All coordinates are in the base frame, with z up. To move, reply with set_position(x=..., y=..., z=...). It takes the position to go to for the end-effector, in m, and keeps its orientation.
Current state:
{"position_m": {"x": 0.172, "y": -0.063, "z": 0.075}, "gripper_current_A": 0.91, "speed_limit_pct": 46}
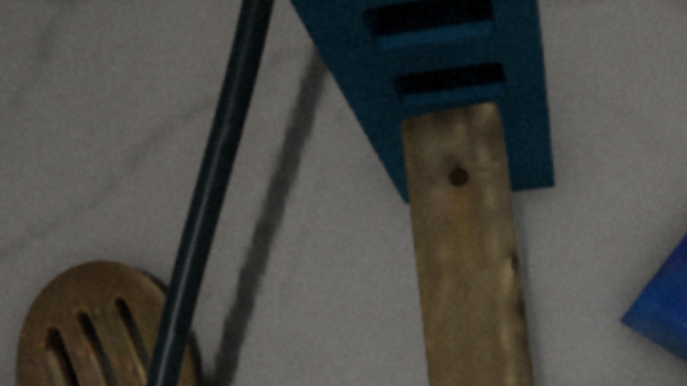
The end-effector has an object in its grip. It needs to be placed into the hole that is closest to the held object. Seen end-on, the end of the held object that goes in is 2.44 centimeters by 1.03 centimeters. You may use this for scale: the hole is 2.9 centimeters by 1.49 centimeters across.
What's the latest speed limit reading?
46%
